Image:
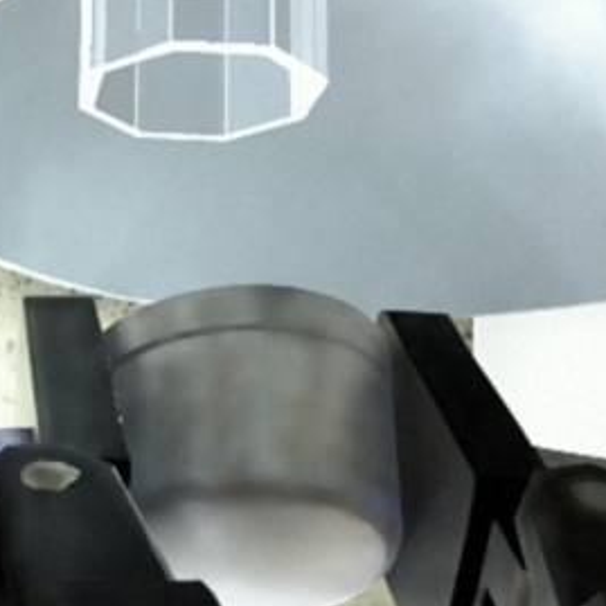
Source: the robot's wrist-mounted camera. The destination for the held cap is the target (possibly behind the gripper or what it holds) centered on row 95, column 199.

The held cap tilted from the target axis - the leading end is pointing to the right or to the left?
left
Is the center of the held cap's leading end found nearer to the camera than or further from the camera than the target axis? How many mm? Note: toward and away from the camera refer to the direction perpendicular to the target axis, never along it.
nearer, 0.1 mm
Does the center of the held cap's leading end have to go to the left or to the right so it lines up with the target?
left
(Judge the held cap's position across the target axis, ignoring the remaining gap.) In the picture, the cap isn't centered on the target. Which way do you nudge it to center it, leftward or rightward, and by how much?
Leftward, 3.6 mm
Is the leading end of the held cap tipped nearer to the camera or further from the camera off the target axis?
further
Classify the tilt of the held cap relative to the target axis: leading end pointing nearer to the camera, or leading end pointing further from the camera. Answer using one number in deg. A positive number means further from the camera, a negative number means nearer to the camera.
19
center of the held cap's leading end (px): (231, 372)
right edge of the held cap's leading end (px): (390, 364)
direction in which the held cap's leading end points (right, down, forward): [0.03, -0.87, 0.50]
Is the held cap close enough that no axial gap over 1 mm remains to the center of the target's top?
no
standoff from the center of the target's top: 30.2 mm
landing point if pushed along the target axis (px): (233, 94)
